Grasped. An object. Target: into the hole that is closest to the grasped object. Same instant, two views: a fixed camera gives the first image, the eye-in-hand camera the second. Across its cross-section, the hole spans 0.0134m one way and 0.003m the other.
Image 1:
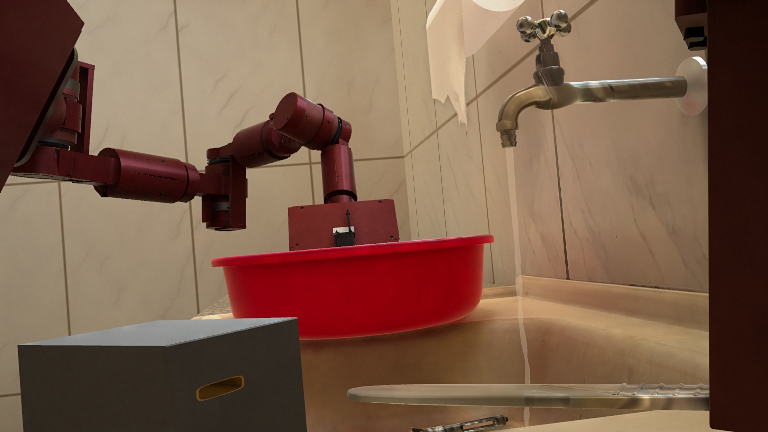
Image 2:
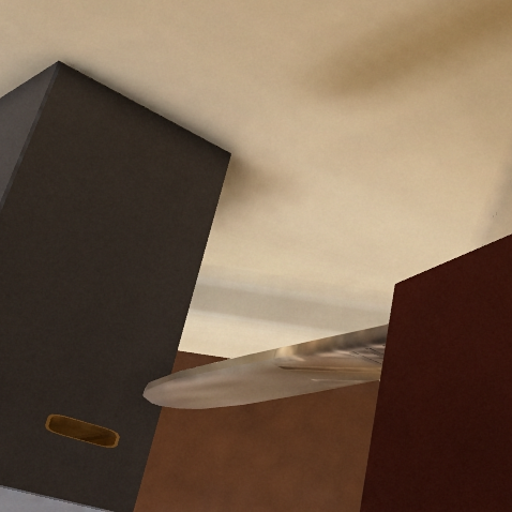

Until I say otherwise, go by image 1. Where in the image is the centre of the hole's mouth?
(221, 387)
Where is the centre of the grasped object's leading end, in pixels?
(349, 392)
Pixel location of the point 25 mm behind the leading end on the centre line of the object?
(458, 394)
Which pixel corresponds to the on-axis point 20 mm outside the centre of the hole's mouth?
(288, 391)
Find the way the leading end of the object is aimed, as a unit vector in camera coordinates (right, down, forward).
[-0.87, 0.11, 0.49]
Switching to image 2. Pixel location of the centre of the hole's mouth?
(83, 431)
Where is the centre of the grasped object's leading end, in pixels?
(156, 399)
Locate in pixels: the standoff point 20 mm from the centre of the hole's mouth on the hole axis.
(142, 421)
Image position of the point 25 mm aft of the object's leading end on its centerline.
(243, 381)
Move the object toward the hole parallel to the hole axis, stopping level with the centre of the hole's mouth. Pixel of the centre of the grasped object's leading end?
(58, 417)
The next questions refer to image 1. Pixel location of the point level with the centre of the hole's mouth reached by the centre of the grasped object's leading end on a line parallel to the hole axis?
(238, 387)
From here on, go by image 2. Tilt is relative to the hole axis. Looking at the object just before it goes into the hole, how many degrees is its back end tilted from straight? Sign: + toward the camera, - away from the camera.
+3°
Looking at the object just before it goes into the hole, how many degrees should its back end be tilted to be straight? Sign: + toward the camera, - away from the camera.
-3°
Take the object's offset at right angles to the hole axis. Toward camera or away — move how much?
4 mm away from the camera.
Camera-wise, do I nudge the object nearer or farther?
farther
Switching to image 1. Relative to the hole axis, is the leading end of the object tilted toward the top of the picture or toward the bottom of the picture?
Down
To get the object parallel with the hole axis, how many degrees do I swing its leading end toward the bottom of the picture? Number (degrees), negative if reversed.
-2
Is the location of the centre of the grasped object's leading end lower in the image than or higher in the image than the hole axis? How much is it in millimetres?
0 mm
